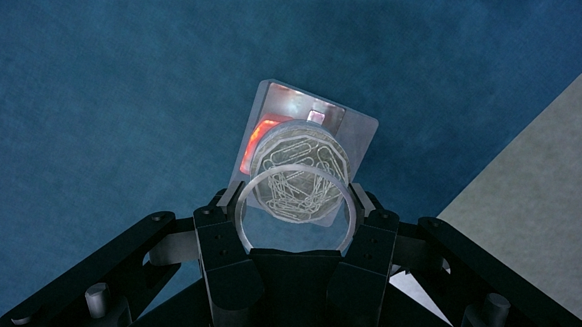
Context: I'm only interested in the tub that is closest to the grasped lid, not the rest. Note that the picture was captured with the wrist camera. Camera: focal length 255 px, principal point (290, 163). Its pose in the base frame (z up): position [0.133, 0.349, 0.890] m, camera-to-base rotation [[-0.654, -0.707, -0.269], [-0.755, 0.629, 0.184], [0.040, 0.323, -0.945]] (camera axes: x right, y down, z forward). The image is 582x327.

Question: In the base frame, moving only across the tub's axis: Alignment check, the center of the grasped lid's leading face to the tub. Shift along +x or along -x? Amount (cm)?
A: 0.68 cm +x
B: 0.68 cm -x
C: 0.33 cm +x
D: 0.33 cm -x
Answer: A
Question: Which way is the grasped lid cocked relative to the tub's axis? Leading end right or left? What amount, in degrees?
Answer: right, 3 degrees
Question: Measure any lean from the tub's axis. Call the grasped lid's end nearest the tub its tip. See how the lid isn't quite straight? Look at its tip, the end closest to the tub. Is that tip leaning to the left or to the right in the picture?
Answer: Right
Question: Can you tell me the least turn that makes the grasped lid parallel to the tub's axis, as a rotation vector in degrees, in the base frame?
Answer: [3, -2, 0]
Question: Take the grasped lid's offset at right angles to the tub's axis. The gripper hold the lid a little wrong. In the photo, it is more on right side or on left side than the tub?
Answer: Left side
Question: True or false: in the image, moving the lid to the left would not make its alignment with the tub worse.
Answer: False
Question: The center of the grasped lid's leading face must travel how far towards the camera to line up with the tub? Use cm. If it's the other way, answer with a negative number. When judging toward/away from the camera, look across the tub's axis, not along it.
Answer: 1.17
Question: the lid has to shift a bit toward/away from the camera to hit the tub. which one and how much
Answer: toward, 11.7 mm
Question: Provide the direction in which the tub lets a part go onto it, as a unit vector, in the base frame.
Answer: [0.00, 0.00, -1.00]
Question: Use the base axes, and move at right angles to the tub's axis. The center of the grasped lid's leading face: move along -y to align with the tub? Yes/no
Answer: yes
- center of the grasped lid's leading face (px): (295, 210)
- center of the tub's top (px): (301, 181)
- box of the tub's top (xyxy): [253, 135, 348, 223]
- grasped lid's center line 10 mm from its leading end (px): (295, 219)
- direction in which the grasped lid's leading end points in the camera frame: [0.02, -0.33, 0.95]
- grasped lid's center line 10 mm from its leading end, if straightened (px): (296, 219)
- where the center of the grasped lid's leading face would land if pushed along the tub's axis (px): (294, 201)
